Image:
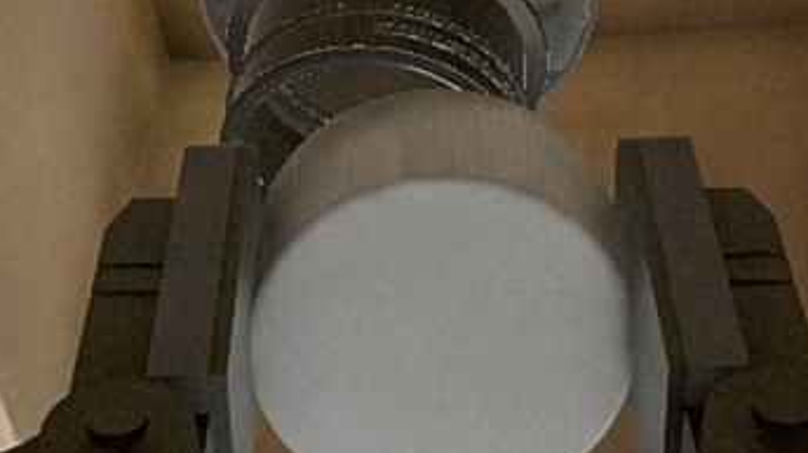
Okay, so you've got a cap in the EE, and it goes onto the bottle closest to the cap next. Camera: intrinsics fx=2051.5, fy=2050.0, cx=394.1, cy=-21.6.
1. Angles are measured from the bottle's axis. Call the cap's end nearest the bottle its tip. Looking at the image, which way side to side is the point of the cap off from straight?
Left
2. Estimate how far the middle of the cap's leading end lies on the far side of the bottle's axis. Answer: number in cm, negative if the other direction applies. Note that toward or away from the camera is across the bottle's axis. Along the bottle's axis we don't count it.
-0.07
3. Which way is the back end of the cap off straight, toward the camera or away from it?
Toward the camera, by 18°.
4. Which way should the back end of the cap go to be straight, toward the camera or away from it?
Away from the camera, by 18°.
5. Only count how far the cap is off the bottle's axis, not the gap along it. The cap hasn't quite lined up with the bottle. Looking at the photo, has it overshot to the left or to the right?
It has overshot to the right.
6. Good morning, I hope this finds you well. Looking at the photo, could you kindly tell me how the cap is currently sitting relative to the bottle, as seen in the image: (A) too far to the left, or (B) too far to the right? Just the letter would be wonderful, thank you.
B
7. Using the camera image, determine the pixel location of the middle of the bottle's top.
[370, 171]
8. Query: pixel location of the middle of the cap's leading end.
[437, 252]
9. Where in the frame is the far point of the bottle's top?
[359, 276]
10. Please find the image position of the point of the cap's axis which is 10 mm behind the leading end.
[439, 303]
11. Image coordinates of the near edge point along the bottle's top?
[382, 55]
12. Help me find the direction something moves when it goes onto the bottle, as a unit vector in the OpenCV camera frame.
[0.09, -0.63, 0.77]
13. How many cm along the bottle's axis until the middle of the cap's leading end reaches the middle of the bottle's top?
1.09 cm
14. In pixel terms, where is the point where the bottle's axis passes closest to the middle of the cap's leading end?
[359, 247]
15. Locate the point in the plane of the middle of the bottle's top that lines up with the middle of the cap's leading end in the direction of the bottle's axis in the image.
[444, 175]
